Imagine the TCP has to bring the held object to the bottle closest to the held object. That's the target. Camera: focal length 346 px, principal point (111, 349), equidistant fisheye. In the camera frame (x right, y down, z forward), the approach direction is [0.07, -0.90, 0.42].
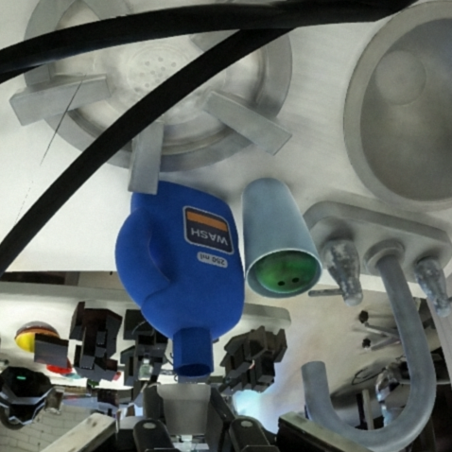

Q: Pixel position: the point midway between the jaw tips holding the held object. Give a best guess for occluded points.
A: (179, 404)
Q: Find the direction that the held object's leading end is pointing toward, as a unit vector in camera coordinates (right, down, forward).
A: [0.03, -0.98, 0.20]
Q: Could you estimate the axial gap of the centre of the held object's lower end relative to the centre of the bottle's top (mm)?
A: 7.9
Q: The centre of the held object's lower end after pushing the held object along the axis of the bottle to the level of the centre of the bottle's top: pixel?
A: (183, 370)
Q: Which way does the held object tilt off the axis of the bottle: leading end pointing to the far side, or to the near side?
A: Near side
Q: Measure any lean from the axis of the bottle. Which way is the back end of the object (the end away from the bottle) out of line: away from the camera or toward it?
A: Away from the camera
